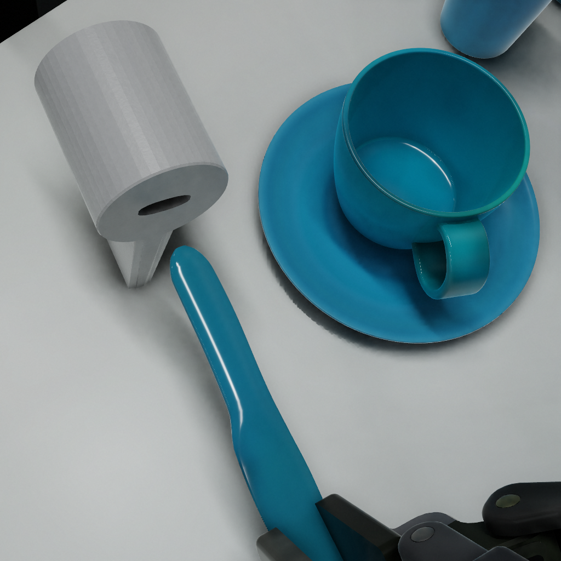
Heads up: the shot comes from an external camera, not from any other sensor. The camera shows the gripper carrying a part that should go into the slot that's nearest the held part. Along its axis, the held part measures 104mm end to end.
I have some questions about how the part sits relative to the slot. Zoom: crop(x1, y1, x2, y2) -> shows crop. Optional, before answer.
crop(10, 190, 270, 450)
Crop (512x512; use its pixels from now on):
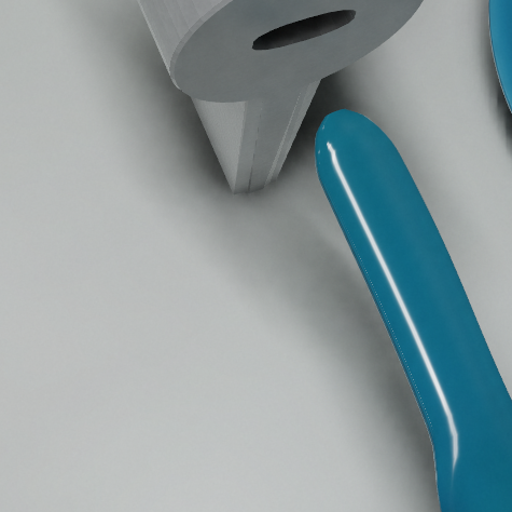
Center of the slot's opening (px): [304, 29]
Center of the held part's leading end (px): [335, 113]
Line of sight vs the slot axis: 66.3°
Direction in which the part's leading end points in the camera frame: [-0.42, -0.90, 0.14]
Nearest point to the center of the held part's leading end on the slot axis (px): [336, 97]
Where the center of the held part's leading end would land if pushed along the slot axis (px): [304, 47]
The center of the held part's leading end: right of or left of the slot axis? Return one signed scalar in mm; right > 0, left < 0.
-1.0
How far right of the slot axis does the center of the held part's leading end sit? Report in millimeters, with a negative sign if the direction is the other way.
-1.0
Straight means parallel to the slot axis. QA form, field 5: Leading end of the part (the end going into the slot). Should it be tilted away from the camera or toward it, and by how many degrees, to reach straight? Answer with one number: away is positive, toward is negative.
7.8°
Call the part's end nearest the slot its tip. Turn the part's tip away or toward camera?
away
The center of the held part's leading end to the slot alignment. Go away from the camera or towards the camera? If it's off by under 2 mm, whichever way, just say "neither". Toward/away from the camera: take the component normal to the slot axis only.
Towards
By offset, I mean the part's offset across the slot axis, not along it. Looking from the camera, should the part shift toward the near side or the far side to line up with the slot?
Near side
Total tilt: 7.8°
